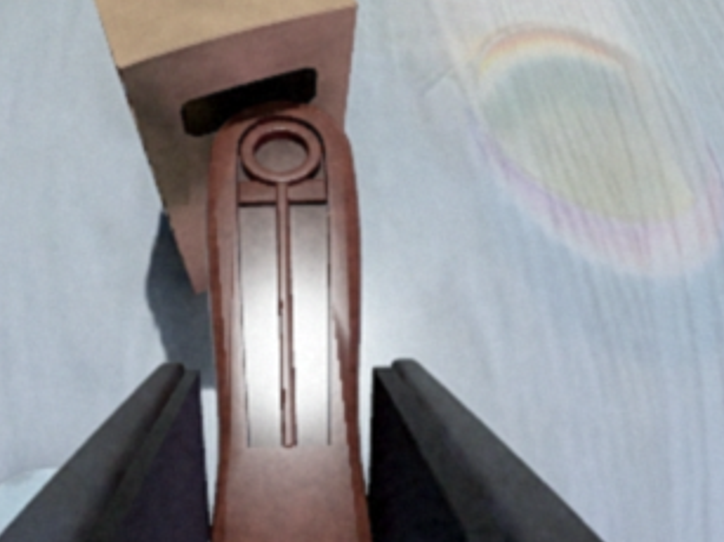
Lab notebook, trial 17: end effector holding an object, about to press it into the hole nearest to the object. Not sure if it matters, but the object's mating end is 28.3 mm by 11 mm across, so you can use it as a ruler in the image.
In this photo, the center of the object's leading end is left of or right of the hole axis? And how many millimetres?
right, 4.3 mm
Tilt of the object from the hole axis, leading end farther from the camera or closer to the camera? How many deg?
farther, 6 degrees
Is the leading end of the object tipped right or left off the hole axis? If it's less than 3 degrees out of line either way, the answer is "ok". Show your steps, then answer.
Leading end at (279, 112)
50 mm back along its center line: (285, 327)
If it were straight, that would be at (379, 311)
The difference has a component of 91.5 px left
At about 5.69 px/mm, that's 91.5 / 5.69 = 16.1 mm
Its back end leans asin(16.1 / 50) = 19° that way, so its leading end points right
Final answer: right
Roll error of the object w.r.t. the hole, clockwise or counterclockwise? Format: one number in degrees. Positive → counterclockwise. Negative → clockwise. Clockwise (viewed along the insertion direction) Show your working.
Across its leading end, its midline runs from (250, 113) to (309, 112)
Matched to the hole, that would run from (250, 113) to (309, 112)
So it's rolled about 0°
Final answer: 0
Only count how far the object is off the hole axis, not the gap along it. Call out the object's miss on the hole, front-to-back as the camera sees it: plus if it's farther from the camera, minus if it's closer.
+5.6 mm
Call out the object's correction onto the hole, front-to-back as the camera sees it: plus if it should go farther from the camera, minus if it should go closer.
-5.6 mm
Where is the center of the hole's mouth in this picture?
(250, 102)
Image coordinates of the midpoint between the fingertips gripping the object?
(289, 452)
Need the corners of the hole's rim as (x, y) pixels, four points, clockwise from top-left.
(178, 103), (317, 64), (315, 102), (187, 141)
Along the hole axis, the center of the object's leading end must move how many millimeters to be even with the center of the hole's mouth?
1.6 mm
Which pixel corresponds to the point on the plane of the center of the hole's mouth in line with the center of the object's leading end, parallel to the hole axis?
(277, 107)
